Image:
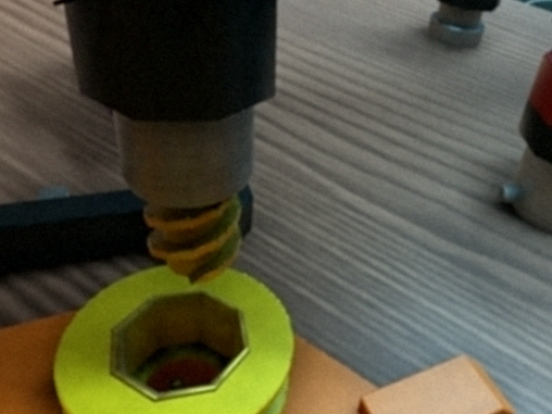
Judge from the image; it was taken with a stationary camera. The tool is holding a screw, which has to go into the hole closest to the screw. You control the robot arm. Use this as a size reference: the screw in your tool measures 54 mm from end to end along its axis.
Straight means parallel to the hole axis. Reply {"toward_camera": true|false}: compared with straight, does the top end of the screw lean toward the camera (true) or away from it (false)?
{"toward_camera": false}

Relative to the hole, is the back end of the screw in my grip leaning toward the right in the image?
No

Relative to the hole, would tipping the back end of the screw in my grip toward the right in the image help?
Yes

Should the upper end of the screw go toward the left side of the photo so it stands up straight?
No

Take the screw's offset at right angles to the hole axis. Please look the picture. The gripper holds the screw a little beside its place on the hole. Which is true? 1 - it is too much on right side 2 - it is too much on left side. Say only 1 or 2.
1

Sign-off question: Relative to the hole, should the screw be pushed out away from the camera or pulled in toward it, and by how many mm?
In toward the camera, 2 mm

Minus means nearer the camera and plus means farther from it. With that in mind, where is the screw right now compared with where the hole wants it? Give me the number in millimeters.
+2 mm
